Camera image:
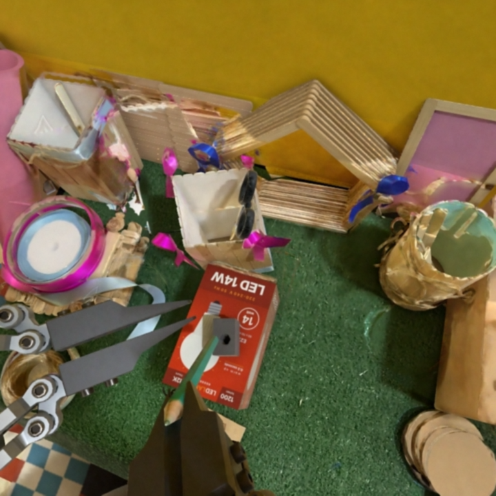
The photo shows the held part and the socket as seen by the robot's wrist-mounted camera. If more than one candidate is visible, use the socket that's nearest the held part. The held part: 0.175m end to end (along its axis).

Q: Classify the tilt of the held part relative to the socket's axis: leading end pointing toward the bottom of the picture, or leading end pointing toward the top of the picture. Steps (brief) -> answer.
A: Leading end at (213, 340)
50 mm back along its center line: (207, 352)
If it were straight, that would be at (197, 334)
The difference has a component of 17.6 px toward the bottom of the picture
At about 1.6 px/mm, that's 17.6 / 1.6 = 11.0 mm
Its tail end leans asin(11.0 / 50) = 13° that way, so its leading end points toward the top of the picture
=> up
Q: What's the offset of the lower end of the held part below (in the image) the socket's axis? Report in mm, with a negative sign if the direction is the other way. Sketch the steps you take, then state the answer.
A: Leading end at (213, 340), socket at (225, 339)
Gap along the axis ≈ 31.8 mm
Pushed straight in, it lands at (221, 342)
Its miss has a component of 3.6 px toward the bottom of the picture
Scale that way ≈ 1.21 px/mm
Offset = 3.6 / 1.21 = 3.0 mm
=> 3.0
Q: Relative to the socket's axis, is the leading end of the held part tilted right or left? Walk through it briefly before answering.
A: Leading end at (213, 340)
50 mm back along its center line: (207, 352)
If it were straight, that would be at (197, 334)
The difference has a component of 9.4 px right
At about 1.52 px/mm, that's 9.4 / 1.52 = 6.2 mm
Its tail end leans asin(6.2 / 50) = 7° that way, so its leading end points left
=> left
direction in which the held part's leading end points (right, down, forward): [0.00, 0.09, 1.00]
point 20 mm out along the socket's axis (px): (220, 337)
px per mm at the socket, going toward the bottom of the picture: 1.2
